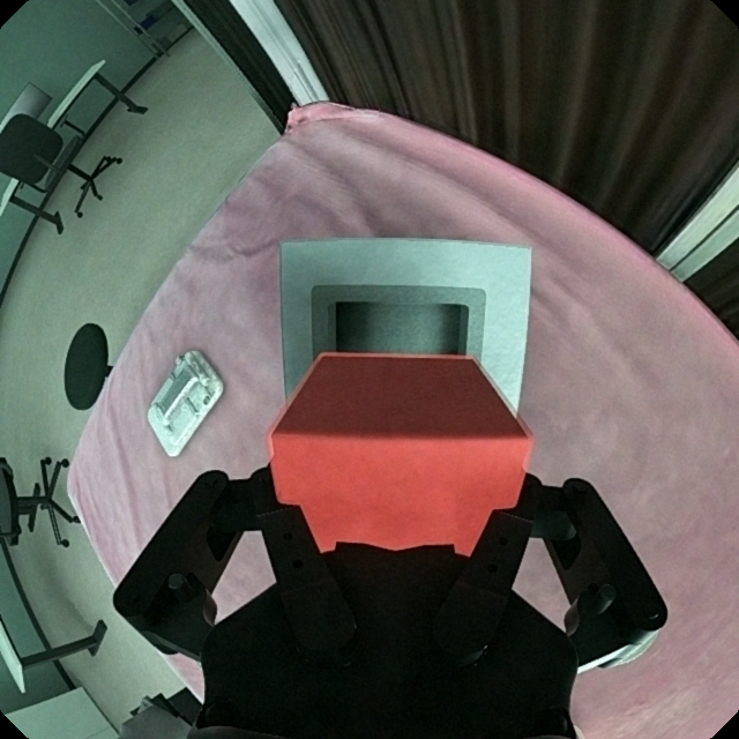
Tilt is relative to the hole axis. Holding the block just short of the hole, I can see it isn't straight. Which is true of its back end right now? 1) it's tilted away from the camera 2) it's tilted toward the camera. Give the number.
1
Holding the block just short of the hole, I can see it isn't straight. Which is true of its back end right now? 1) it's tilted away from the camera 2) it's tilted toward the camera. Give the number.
1
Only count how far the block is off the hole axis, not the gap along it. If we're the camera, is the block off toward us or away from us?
away from us
